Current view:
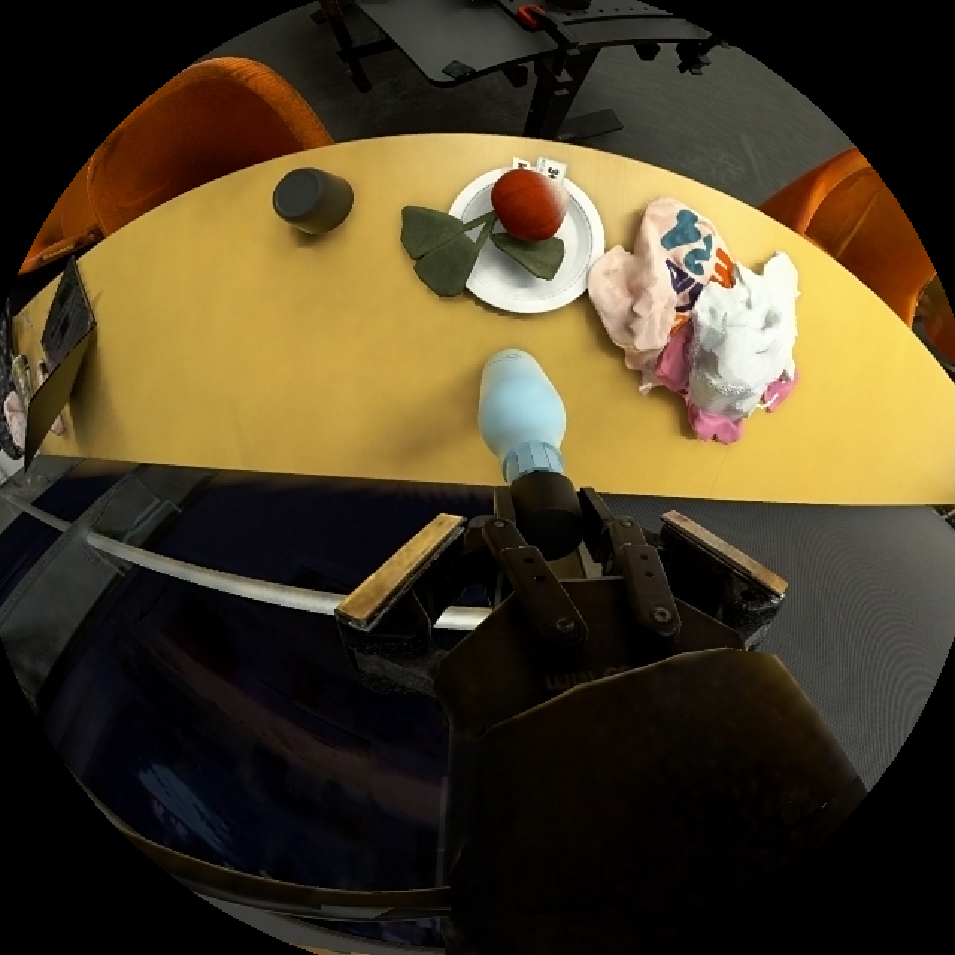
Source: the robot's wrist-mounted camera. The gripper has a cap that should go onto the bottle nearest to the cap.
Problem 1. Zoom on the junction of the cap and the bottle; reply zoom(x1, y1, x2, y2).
zoom(480, 420, 630, 570)
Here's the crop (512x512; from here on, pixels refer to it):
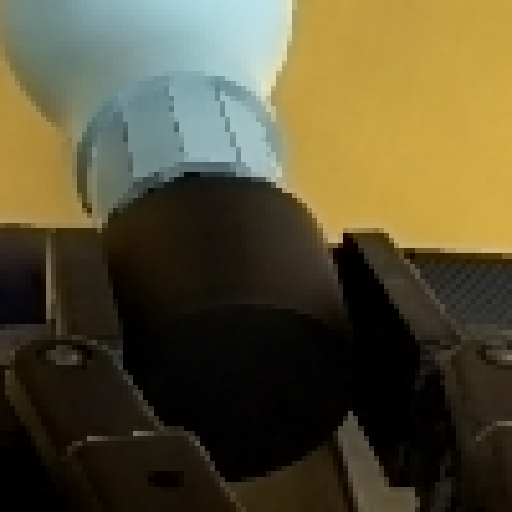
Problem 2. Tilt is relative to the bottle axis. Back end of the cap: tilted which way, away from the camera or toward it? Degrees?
Away from the camera, 6°
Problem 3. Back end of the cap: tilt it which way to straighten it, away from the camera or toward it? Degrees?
Toward the camera, 6°
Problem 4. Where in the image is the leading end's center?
(206, 273)
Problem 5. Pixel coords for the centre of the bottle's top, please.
(200, 250)
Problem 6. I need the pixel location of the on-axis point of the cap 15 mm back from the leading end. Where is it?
(219, 342)
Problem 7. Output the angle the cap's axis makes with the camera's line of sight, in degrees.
42
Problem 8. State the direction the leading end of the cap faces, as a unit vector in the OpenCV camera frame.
[0.01, -0.61, 0.80]
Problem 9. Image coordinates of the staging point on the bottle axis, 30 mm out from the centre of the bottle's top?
(228, 375)
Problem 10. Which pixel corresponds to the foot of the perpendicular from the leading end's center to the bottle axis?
(203, 264)
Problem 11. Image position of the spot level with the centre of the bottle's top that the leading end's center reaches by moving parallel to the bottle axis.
(203, 259)
